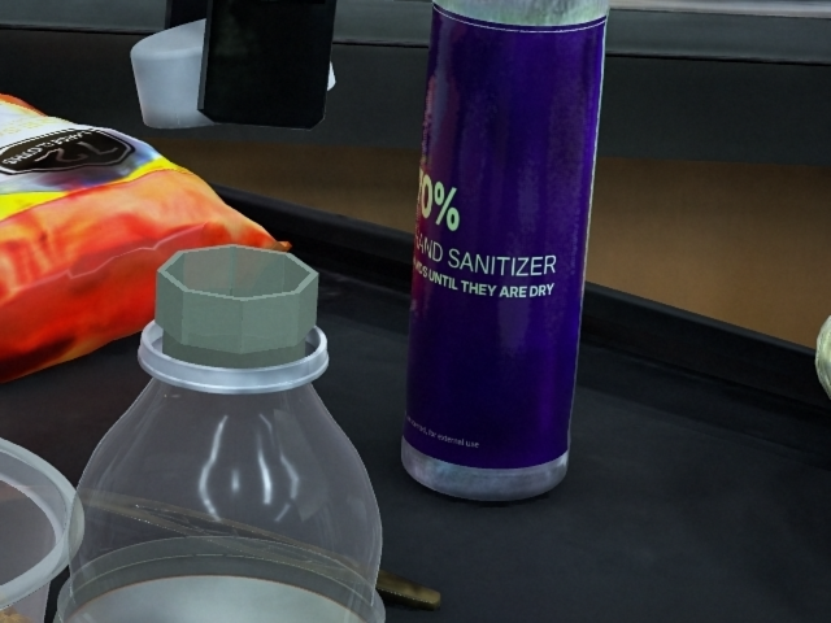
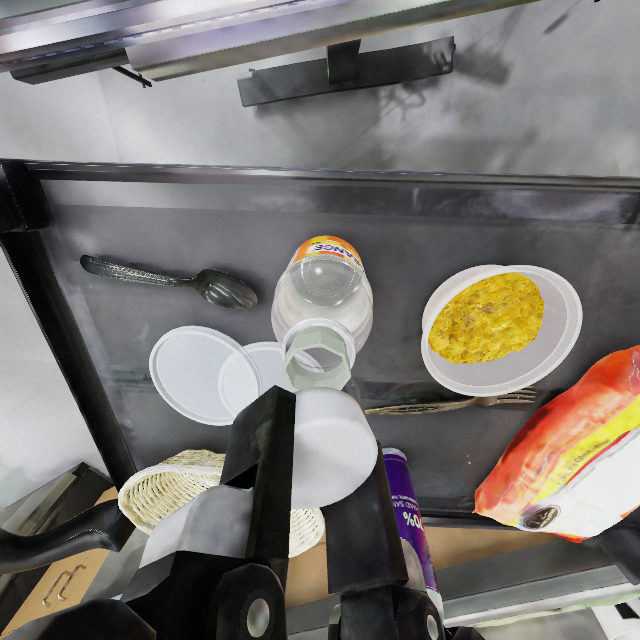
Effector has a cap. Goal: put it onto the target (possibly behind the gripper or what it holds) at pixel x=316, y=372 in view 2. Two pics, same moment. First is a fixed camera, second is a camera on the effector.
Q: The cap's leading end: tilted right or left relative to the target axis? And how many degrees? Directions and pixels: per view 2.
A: Left, 16°
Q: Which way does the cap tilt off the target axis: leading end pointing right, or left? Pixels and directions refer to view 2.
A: Left
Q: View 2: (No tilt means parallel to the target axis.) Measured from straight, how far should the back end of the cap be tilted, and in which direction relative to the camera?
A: 4°, away from the camera
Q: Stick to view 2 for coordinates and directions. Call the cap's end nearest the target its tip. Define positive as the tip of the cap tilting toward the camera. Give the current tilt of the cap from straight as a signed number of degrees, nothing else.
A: -4
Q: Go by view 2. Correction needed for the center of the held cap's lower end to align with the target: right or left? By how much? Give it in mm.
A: 0.0 mm
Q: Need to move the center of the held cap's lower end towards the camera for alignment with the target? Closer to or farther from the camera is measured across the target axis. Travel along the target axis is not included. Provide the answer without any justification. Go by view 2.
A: No
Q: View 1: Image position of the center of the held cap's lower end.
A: (239, 103)
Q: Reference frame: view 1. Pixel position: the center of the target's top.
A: (238, 271)
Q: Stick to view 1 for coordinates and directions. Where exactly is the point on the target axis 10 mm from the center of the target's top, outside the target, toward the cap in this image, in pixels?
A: (240, 219)
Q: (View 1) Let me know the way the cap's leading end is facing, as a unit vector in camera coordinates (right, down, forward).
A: [0.20, 0.95, 0.25]
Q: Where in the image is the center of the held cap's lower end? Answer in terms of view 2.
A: (311, 431)
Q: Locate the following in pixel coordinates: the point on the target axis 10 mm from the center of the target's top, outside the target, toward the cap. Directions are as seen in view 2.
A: (315, 388)
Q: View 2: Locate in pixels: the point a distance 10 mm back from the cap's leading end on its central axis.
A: (318, 457)
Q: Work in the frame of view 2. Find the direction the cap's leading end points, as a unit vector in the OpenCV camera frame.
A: [-0.24, -0.40, 0.89]
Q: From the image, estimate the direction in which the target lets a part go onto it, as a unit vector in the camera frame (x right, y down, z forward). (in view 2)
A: [0.04, -0.46, 0.89]
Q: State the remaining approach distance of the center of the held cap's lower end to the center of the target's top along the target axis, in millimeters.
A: 32.1 mm
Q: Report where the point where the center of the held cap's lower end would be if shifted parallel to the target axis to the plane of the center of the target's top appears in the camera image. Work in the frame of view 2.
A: (316, 369)
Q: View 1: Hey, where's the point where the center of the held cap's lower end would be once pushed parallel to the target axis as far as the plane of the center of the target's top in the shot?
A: (232, 273)
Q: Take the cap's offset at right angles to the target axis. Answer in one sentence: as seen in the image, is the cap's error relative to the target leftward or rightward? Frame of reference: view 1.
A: Its error is leftward.
